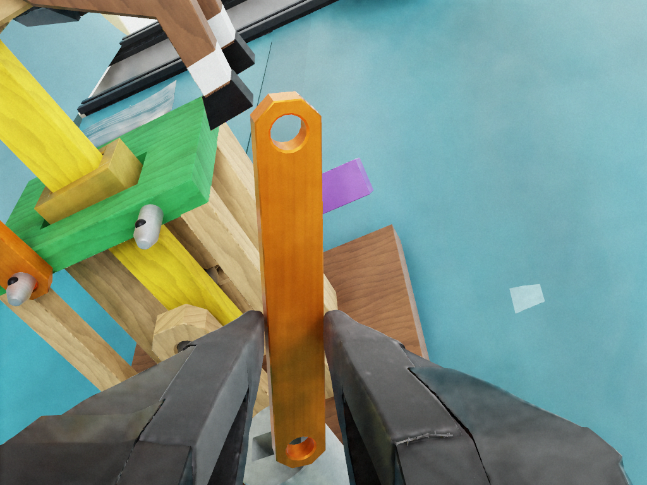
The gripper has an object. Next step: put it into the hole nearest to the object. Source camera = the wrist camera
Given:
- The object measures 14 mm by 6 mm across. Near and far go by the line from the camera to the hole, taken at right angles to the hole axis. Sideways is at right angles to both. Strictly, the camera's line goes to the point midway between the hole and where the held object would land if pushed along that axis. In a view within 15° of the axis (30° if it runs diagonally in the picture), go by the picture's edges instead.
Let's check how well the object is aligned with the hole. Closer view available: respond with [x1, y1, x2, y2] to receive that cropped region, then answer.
[160, 195, 450, 485]
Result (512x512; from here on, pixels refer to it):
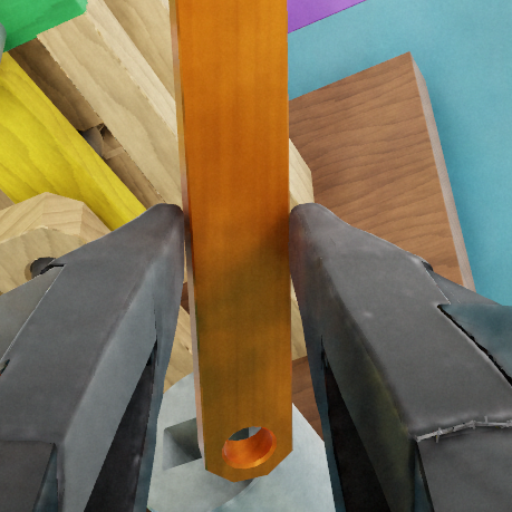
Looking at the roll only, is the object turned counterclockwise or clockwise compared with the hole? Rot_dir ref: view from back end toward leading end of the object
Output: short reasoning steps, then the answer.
Across its leading end, its midline runs from [219, 471] to [272, 460]
Matched to the hole, that would run from [218, 466] to [273, 465]
So it's rolled about 15° counterclockwise
Answer: counterclockwise
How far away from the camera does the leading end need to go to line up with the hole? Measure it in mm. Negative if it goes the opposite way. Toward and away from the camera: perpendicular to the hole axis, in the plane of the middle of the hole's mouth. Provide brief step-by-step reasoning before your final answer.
Leading end at [246, 465], hole at [205, 435]
Gap along the axis ≈ 3.6 mm
Pushed straight in, it lands at [256, 477]
Its miss has a component of 66.0 px towards the camera
Scale that way ≈ 4.53 px/mm
Offset = 66.0 / 4.53 = 14.6 mm
Answer: 14.6
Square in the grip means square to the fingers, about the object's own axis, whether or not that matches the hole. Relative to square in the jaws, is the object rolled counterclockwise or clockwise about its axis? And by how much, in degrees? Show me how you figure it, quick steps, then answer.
Across its leading end, its midline runs from [219, 471] to [272, 460]
Square in the fingers, that would run from [218, 466] to [273, 465]
So it's rolled about 14° counterclockwise
Answer: counterclockwise, 14°
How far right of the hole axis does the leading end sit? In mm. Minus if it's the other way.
1.6
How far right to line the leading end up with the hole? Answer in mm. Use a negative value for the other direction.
-1.6
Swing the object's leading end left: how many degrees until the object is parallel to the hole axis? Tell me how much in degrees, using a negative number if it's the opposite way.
-26
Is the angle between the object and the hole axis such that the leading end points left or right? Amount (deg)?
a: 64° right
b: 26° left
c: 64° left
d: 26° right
b
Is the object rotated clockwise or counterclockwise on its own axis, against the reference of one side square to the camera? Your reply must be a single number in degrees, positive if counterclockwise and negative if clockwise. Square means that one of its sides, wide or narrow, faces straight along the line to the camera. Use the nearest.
12
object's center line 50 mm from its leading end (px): [235, 207]
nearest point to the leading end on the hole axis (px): [195, 424]
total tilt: 27°
